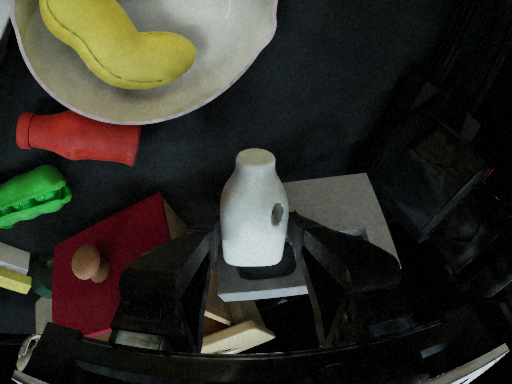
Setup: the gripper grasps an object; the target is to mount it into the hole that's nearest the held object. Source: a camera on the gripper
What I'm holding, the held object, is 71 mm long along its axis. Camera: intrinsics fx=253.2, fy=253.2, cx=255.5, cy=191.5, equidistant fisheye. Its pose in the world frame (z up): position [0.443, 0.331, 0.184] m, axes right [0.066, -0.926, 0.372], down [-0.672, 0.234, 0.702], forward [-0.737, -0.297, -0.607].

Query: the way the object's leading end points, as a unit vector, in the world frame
[-0.98, 0.04, 0.20]
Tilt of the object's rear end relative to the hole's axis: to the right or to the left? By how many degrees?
Right, 12°
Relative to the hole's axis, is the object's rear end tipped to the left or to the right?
Right
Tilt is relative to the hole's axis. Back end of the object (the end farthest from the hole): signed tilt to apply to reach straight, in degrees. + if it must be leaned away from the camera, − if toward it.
-13°
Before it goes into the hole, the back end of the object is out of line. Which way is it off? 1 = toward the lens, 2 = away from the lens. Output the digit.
2
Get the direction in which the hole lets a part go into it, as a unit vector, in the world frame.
[-0.98, -0.20, 0.00]
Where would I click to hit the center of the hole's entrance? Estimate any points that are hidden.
(265, 256)
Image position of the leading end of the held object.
(252, 249)
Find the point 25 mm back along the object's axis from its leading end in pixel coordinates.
(253, 223)
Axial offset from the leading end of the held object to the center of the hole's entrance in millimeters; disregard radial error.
13 mm
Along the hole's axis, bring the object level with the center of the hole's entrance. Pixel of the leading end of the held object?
(254, 257)
